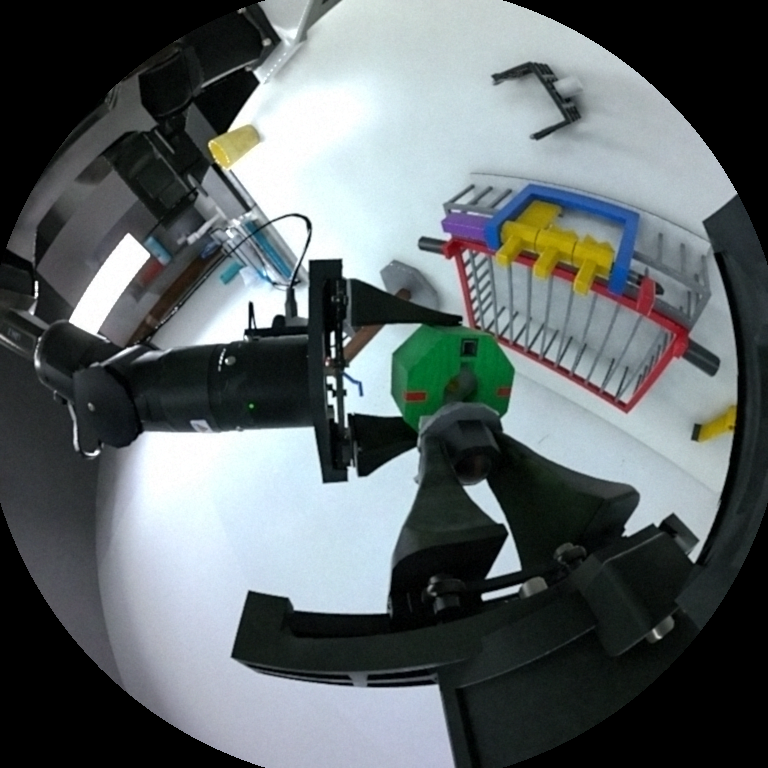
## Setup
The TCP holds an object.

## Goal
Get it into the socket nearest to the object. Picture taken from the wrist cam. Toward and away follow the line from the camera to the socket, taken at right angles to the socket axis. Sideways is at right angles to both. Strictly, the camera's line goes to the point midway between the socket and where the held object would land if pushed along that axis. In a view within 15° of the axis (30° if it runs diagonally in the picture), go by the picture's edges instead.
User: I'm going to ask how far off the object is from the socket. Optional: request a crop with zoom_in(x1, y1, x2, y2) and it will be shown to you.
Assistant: zoom_in(370, 330, 560, 520)
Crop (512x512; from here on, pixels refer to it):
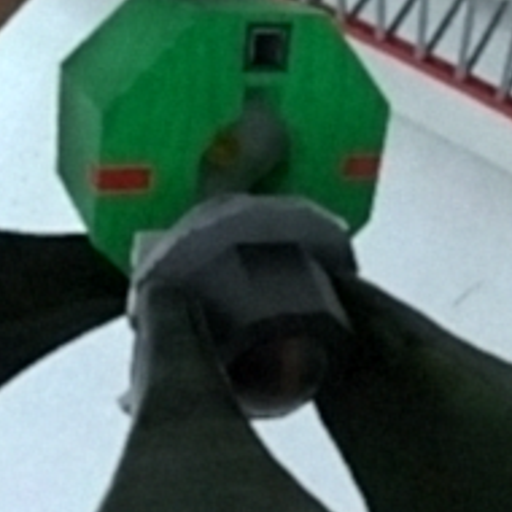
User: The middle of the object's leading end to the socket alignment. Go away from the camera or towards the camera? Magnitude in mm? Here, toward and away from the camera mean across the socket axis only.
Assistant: away, 4 mm
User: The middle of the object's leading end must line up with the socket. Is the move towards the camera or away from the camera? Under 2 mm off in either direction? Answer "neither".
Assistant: away
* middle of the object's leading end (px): [225, 240]
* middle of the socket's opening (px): [252, 173]
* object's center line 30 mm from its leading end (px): [270, 363]
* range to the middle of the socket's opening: 15.4 cm
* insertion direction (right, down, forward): [-0.17, -0.32, 0.93]
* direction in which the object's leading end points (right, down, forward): [-0.06, -0.54, 0.84]
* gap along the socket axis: 15 mm
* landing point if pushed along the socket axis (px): [195, 207]
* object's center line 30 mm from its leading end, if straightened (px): [300, 325]
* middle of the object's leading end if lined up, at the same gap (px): [286, 202]
